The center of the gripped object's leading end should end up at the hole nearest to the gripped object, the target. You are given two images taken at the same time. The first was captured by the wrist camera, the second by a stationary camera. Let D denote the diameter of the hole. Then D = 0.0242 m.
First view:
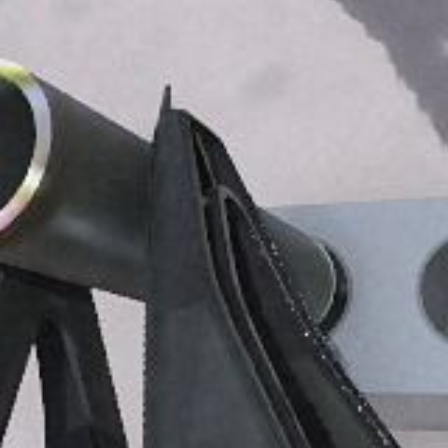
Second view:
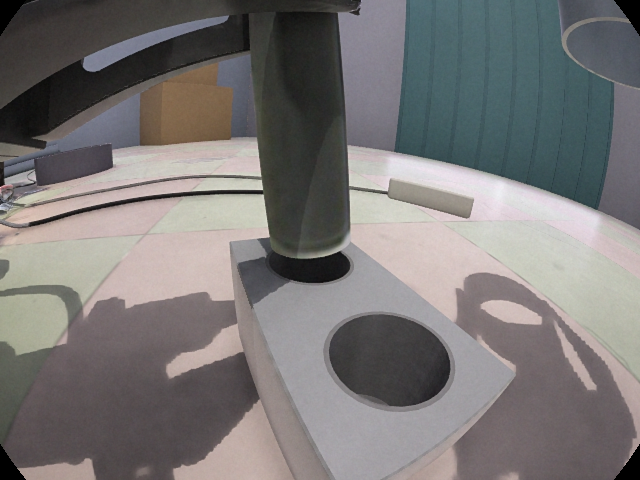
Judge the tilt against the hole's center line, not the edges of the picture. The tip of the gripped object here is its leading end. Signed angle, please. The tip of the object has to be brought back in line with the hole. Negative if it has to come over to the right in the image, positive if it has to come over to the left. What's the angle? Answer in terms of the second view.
8°
